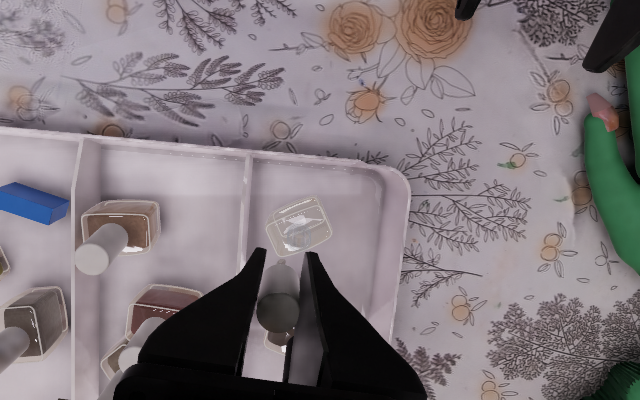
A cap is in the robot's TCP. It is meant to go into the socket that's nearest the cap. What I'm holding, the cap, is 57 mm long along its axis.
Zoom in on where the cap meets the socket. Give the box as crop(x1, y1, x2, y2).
crop(210, 210, 310, 310)
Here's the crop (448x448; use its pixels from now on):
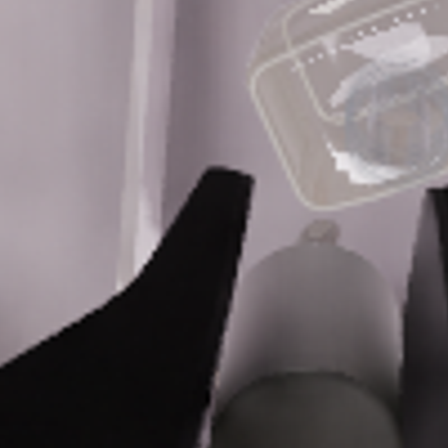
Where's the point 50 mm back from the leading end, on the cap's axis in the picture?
(308, 425)
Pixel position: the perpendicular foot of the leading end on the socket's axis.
(398, 153)
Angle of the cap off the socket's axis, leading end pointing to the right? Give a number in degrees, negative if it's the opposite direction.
-1
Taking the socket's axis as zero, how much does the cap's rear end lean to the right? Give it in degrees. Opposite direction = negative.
1
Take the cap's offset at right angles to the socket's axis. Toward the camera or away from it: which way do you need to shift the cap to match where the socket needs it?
Toward
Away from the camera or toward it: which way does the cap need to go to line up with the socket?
toward
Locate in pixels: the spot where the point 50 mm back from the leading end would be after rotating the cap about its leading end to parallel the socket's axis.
(298, 430)
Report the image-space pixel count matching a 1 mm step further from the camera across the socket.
9.3
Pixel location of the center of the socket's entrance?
(398, 140)
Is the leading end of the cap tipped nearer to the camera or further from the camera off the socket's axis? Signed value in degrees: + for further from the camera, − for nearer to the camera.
1
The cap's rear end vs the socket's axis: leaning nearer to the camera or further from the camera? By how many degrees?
nearer, 1°
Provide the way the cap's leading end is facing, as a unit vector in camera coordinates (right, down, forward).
[-0.06, -0.20, 0.98]
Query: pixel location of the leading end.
(318, 228)
